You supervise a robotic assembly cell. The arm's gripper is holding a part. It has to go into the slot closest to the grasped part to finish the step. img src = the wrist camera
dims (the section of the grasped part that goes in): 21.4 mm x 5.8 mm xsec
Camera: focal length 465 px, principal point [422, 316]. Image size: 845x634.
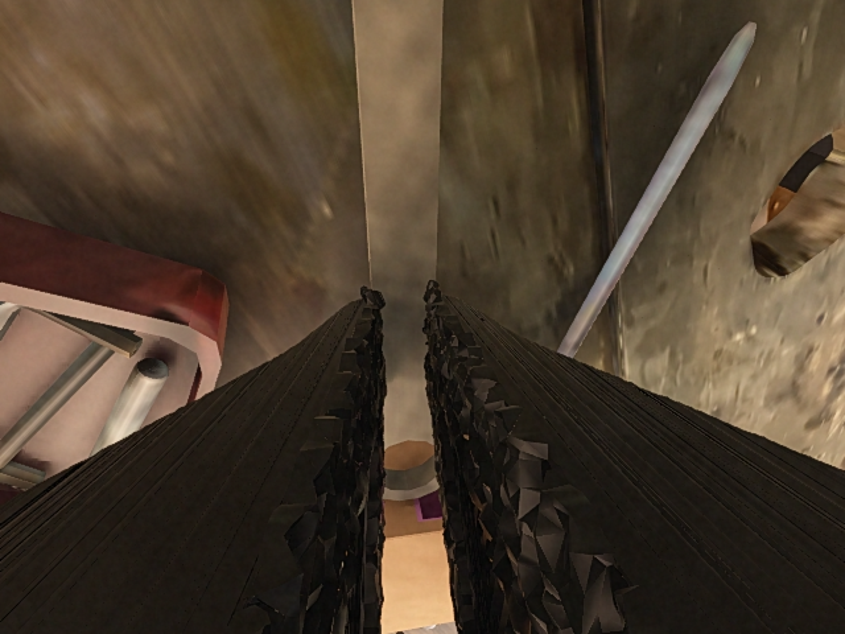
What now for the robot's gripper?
Swing the part's rear end 4.3° to the right and 3.5° toward the viewer, pivoting on its leading end. Shift the part 14 mm to the right and 3 mm away from the viewer. Then slide it straight in.
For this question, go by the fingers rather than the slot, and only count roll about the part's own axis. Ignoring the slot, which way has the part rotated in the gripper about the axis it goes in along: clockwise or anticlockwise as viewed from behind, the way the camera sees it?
anticlockwise
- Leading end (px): [406, 488]
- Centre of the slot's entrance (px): [468, 497]
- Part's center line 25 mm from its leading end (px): [405, 406]
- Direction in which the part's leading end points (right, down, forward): [-0.01, 0.85, 0.52]
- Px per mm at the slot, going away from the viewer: 3.8
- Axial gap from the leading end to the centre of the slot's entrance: 3 mm
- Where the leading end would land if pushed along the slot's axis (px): [406, 495]
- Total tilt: 5.5°
